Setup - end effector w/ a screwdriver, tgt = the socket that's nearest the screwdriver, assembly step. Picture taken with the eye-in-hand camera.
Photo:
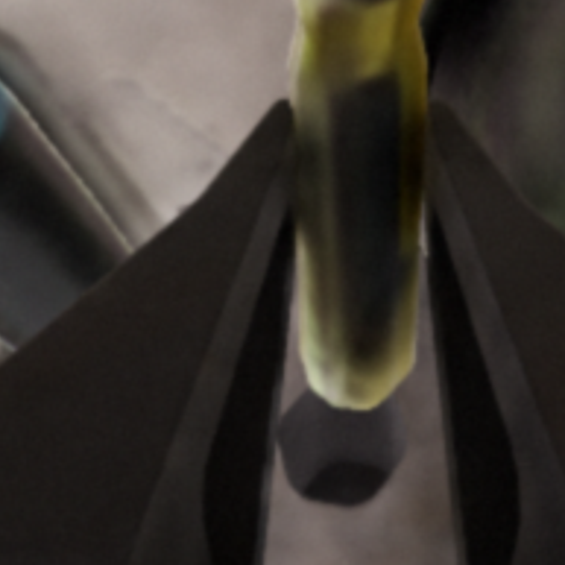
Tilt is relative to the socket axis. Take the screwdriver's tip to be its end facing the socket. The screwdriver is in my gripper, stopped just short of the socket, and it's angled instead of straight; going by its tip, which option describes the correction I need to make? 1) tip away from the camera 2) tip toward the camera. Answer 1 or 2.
1

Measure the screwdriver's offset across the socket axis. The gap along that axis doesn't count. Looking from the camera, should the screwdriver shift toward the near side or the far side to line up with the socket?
Near side

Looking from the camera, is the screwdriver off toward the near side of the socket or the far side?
Far side

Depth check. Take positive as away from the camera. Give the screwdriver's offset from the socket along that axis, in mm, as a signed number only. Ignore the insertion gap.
+3

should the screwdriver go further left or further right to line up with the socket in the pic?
further left

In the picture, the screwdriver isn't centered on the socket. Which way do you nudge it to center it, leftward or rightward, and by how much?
Leftward, 3 mm
